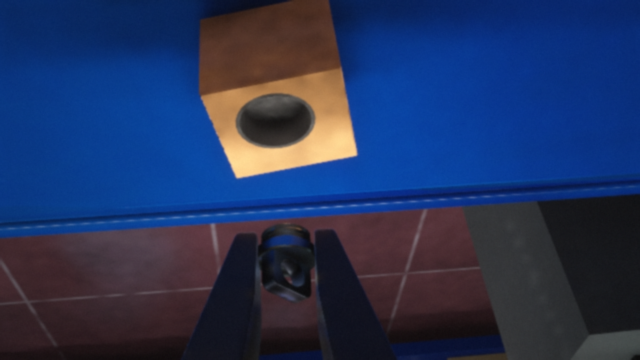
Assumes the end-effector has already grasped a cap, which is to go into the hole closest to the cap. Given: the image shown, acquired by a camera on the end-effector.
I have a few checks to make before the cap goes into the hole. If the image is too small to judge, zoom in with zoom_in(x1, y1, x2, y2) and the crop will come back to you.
zoom_in(100, 20, 440, 360)
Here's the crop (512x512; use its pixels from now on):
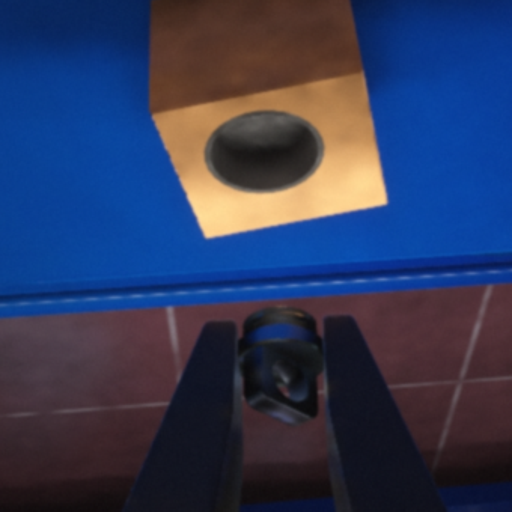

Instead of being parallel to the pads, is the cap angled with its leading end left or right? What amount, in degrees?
0°

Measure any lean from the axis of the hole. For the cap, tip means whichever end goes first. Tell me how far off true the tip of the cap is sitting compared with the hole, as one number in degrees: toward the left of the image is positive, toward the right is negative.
-3°

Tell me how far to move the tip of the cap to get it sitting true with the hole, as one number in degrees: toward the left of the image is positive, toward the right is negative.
3°

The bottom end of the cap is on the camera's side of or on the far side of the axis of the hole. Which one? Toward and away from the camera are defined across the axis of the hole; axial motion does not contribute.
Far side

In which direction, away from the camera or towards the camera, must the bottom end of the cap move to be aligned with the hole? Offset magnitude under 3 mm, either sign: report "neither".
neither

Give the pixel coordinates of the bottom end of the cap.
(279, 325)

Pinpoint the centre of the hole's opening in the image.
(264, 153)

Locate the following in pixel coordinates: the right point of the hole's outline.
(318, 149)

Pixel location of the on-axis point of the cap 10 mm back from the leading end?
(281, 389)

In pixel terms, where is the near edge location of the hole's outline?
(261, 115)

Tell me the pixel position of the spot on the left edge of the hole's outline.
(210, 158)

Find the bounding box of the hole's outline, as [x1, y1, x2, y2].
[210, 115, 318, 189]

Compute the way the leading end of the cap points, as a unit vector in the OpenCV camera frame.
[-0.05, -0.79, 0.61]

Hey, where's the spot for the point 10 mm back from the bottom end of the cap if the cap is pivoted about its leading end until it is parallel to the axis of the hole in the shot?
(285, 388)

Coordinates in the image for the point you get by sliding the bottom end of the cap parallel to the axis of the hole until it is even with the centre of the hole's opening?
(265, 162)
